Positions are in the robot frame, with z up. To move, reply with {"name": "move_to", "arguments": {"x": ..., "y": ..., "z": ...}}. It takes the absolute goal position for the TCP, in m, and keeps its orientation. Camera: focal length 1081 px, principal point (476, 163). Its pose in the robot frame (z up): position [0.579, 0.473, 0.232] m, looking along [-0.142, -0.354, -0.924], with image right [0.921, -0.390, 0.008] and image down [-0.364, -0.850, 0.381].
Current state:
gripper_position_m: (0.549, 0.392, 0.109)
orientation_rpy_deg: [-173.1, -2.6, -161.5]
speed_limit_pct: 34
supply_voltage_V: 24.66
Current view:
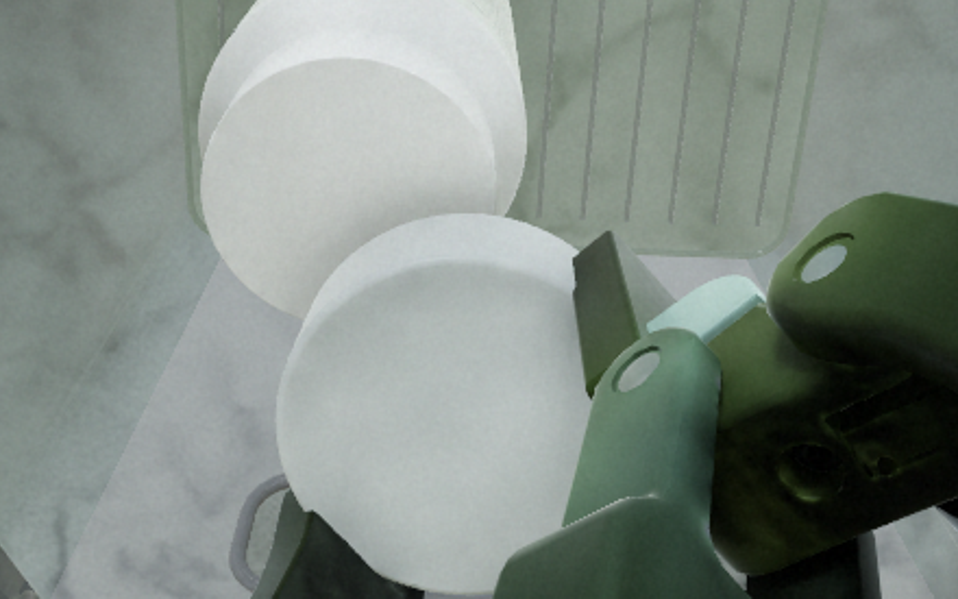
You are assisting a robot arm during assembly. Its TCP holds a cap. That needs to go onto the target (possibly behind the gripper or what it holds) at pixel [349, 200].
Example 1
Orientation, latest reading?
[-173.1, -2.6, -161.5]
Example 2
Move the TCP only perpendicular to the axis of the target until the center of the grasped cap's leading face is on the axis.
{"name": "move_to", "arguments": {"x": 0.542, "y": 0.418, "z": 0.109}}
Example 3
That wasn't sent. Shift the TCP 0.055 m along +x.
{"name": "move_to", "arguments": {"x": 0.604, "y": 0.392, "z": 0.109}}
